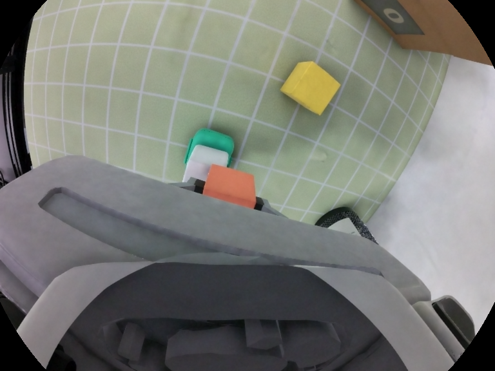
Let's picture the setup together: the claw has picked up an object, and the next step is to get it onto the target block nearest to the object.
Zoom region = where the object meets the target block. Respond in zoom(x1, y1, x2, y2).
zoom(140, 90, 280, 230)
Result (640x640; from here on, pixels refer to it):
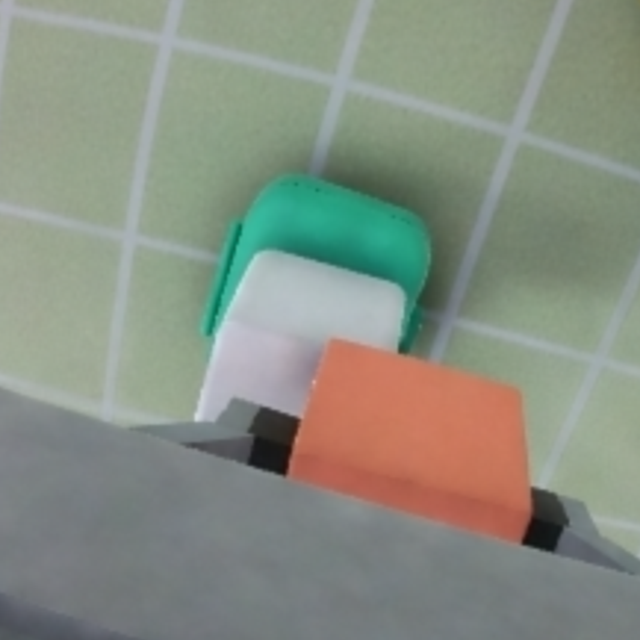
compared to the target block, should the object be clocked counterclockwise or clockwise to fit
clockwise
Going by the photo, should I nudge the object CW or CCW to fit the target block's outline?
Nudge it 4° CW.
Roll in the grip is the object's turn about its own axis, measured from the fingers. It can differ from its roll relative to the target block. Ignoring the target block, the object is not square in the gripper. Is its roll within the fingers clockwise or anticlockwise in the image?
Anticlockwise
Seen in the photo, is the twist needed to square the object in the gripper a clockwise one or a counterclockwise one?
It's a clockwise twist.
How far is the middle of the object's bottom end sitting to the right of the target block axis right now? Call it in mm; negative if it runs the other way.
22
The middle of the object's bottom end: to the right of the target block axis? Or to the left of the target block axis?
right
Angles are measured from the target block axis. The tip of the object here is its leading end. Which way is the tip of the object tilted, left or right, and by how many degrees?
Right, 6 degrees
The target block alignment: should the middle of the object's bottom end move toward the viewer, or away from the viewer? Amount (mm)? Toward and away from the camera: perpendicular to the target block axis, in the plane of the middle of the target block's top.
0 mm
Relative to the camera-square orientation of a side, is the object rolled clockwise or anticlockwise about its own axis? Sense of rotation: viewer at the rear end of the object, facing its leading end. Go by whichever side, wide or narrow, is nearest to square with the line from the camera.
clockwise
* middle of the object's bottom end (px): [403, 443]
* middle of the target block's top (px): [285, 415]
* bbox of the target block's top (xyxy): [185, 315, 398, 504]
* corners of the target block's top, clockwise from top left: [215, 315], [398, 364], [350, 504], [185, 462]
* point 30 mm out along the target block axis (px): [264, 518]
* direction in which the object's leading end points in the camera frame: [0.01, -0.55, 0.84]
